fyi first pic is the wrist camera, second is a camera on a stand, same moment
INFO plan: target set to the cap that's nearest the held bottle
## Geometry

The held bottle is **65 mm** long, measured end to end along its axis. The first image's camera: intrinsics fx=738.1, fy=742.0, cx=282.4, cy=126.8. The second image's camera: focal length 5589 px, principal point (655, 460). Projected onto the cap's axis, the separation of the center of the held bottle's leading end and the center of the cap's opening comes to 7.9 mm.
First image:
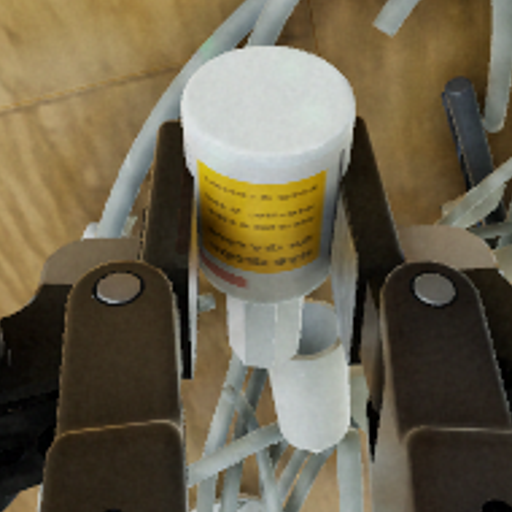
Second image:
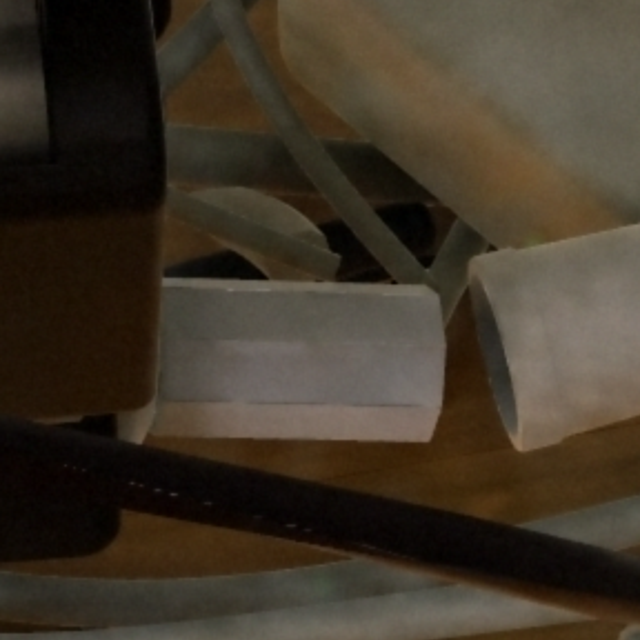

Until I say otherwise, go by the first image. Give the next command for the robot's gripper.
Tilt the held bottle's tail end 6° left and 16° to the far side, pivoting on its leading end. Move the held bottle 0.84 cm right and 0.92 cm to the far side. Then push it straight in.

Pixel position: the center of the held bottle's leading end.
(265, 336)

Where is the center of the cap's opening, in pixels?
(303, 328)

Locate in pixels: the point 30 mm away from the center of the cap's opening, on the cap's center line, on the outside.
(290, 215)

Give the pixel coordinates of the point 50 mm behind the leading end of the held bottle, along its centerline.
(267, 165)

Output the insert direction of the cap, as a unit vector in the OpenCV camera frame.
[0.10, 0.88, 0.46]

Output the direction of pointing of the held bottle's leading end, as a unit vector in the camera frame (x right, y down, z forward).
[-0.02, 0.73, 0.68]

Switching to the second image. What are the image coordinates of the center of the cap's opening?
(494, 355)

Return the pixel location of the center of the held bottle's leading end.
(427, 363)

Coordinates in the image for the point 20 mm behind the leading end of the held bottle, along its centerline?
(218, 357)

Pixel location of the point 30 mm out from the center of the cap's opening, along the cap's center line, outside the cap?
(192, 432)

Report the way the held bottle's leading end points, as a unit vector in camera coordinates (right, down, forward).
[0.96, 0.02, 0.27]

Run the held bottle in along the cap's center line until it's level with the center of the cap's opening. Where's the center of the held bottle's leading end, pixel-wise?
(508, 342)

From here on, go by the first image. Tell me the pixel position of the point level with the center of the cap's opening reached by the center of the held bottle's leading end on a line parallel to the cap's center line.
(269, 364)
